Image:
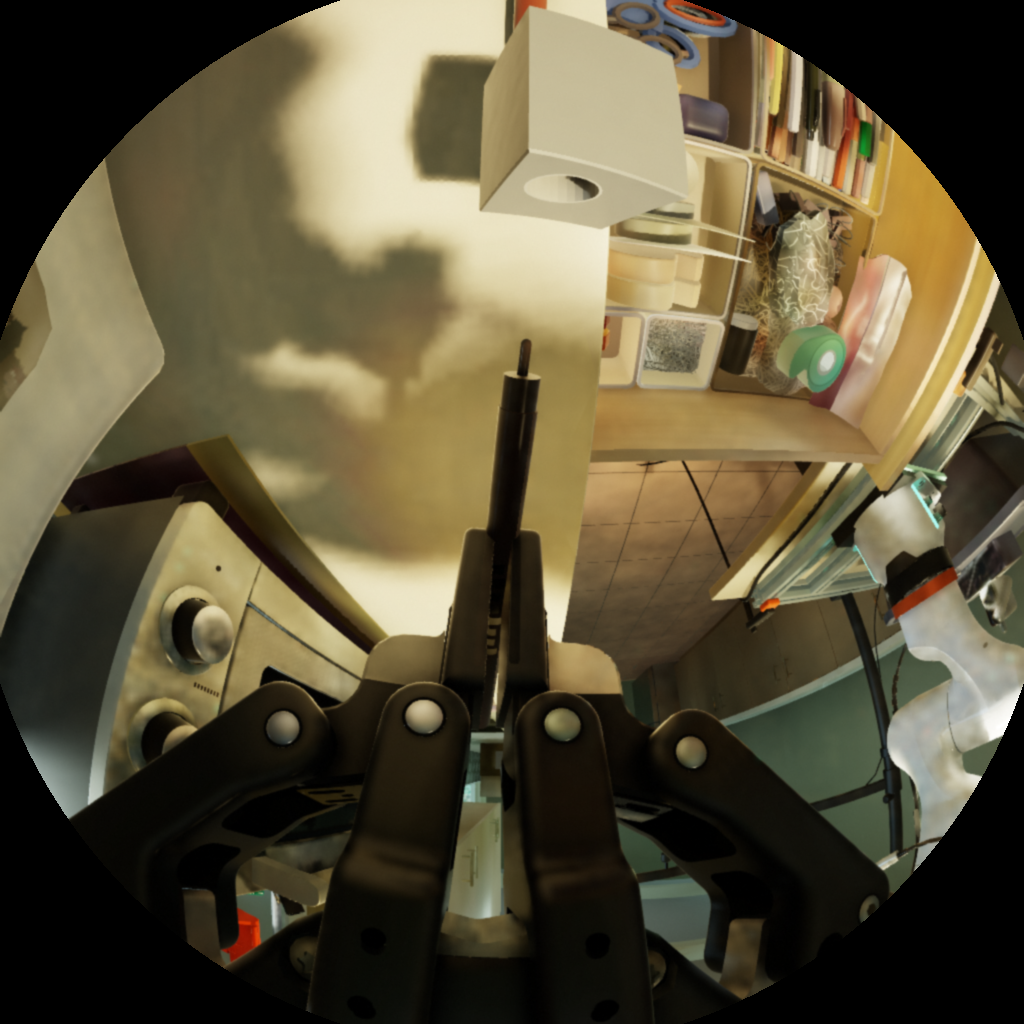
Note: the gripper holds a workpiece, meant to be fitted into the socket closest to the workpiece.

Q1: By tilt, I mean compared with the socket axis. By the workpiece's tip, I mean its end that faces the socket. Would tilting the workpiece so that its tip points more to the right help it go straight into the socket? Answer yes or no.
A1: no

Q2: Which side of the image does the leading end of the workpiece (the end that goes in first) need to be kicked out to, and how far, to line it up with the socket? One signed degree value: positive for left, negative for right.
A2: 6°

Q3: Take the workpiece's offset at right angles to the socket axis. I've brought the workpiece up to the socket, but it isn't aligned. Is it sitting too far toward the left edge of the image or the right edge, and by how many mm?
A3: The left edge, 5.5 mm

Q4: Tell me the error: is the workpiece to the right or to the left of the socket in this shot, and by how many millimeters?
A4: To the left, 5.5 millimeters

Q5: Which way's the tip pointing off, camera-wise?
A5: Toward the camera.
